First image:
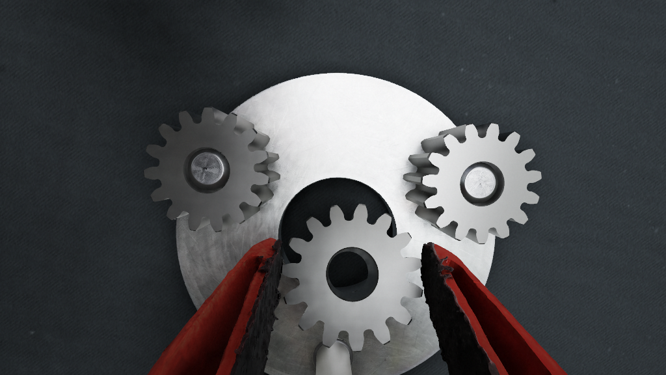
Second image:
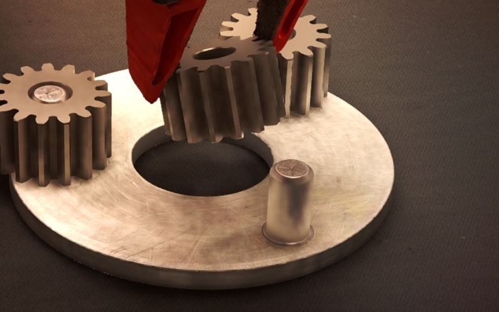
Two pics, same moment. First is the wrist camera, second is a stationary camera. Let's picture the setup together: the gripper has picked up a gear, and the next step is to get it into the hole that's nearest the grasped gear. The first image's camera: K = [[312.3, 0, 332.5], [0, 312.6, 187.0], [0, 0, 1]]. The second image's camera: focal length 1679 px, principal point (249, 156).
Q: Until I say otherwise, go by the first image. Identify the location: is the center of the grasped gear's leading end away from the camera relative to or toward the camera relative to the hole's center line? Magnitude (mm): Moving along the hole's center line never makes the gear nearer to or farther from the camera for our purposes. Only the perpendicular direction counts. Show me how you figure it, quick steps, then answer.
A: The first image: leading end at (348, 271), hole at (337, 236)
The second image: leading end at (226, 123), hole at (202, 156)
Let g be the gap along the axis, d the offset away from the first image's camera, and s the offset to the right in the first image
s ≈ 1.3 mm
In the first image it looks 13.4 mm out along the axis: 0.24 g + 0.97 d - 0.02 s = 13.4
In the second image it looks 12.0 mm out along the axis: 0.84 g - 0.37 d + 0.39 s = 12.0
Solving: g = 17.8 mm, d = 9.4 mm
Final answer: away, 9.4 mm
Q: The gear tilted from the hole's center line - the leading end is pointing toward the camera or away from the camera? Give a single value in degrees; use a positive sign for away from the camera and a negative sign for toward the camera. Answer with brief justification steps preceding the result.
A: Leading end at (348, 271)
20 mm back along its center line: (351, 273)
If it were straight, that would be at (352, 294)
The difference has a component of 19.4 px toward the camera
At about 3.12 px/mm, that's 19.4 / 3.12 = 6.2 mm
Its tail end leans asin(6.2 / 20) = 18° that way, so its leading end points away from the camera
Final answer: 18
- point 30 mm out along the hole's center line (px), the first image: (341, 258)
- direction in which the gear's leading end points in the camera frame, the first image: [0.00, 0.24, 0.97]
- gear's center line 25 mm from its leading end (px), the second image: (214, 54)
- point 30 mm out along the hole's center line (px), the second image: (205, 84)
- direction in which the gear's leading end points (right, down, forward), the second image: [0.16, 0.94, 0.31]
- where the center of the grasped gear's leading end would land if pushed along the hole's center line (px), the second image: (224, 166)
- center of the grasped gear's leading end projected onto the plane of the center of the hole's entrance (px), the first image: (345, 257)
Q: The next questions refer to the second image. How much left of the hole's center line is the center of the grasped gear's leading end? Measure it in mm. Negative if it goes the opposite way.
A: -7.8
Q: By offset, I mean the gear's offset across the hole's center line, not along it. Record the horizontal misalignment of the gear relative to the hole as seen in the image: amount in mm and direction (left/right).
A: 7.8 mm right
